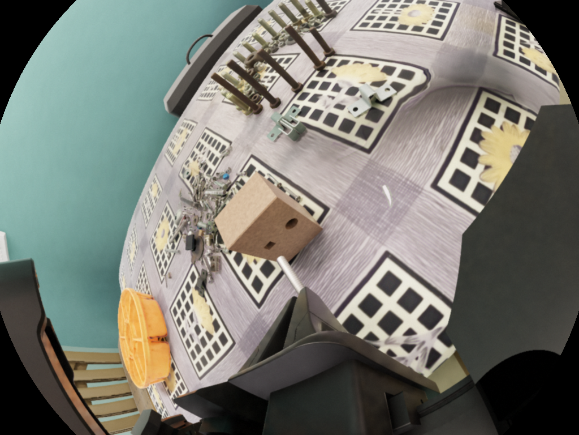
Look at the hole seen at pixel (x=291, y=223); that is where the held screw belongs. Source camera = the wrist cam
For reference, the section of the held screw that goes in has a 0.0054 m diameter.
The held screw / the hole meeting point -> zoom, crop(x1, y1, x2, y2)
crop(210, 190, 330, 310)
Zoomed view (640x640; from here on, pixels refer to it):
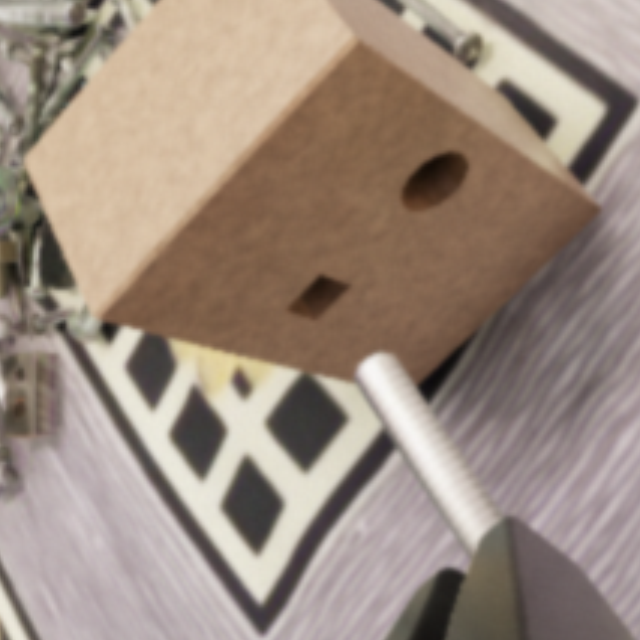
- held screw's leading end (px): (371, 363)
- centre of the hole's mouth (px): (435, 181)
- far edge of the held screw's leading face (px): (377, 370)
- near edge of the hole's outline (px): (424, 162)
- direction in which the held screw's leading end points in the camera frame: [-0.53, -0.70, 0.49]
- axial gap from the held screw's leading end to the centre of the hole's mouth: 16.5 mm
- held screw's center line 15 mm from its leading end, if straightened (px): (440, 468)
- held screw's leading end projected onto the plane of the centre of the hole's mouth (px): (304, 259)
